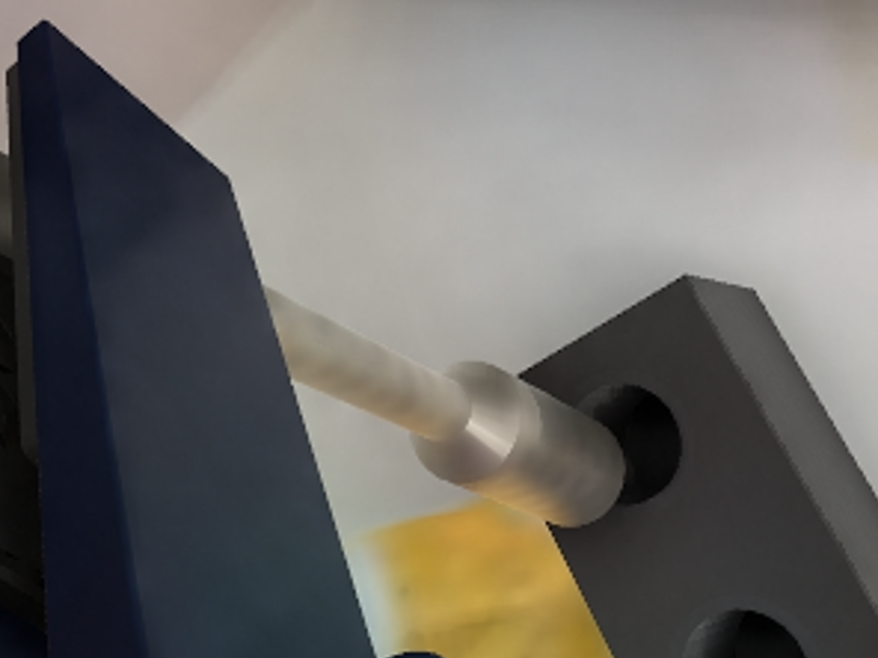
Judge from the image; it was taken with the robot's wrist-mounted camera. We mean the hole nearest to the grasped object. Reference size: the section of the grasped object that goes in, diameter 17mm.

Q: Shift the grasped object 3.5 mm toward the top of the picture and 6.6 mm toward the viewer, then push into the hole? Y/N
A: No. Swing the grasped object's back end 12 degrees toward the bottom of the picture, pivoting on its leading end. Then make that move, and push it straight in.
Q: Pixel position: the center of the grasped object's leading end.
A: [573, 471]
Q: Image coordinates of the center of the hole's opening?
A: [621, 444]
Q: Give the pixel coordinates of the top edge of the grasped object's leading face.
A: [572, 416]
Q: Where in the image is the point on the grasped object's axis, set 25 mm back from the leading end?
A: [499, 438]
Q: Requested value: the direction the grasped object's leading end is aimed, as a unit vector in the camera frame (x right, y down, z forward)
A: [0.56, 0.31, 0.77]
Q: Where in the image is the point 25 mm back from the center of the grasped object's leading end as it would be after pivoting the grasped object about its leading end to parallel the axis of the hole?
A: [503, 477]
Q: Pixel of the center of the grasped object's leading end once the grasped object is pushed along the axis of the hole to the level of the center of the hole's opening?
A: [583, 470]
